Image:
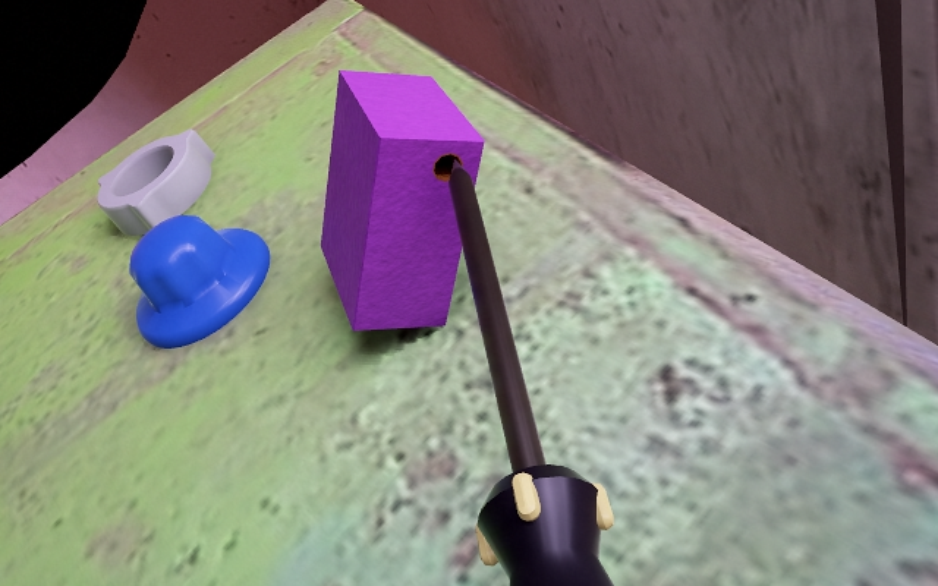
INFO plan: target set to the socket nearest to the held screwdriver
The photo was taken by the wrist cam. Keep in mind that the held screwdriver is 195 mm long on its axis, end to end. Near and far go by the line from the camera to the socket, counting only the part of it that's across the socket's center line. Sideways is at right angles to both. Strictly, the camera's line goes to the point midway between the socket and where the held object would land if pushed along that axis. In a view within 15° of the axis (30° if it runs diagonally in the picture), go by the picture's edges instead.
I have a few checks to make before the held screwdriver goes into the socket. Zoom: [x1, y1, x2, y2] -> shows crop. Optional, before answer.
[410, 80, 560, 230]
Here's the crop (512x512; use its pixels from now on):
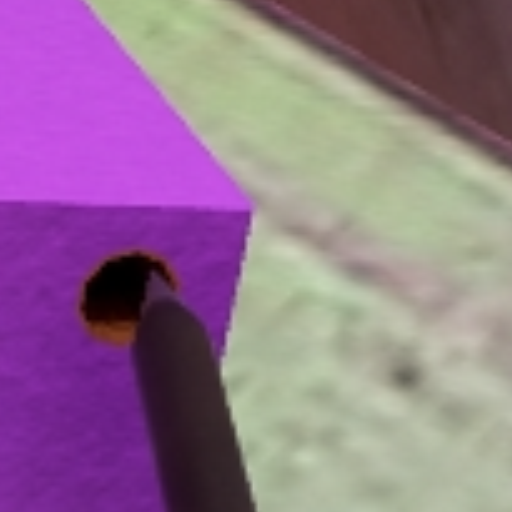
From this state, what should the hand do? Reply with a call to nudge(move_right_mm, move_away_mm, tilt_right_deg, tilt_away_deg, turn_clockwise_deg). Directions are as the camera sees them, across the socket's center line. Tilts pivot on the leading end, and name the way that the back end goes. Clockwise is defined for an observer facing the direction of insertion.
nudge(-2.7, 3.3, 13, -1, 0)
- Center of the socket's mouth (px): (128, 297)
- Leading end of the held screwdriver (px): (151, 267)
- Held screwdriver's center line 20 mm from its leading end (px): (191, 435)
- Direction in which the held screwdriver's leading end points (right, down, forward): [-0.15, -0.69, 0.71]
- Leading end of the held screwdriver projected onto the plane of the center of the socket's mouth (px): (135, 245)
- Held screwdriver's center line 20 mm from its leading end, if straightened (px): (246, 395)
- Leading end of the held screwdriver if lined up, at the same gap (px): (144, 320)
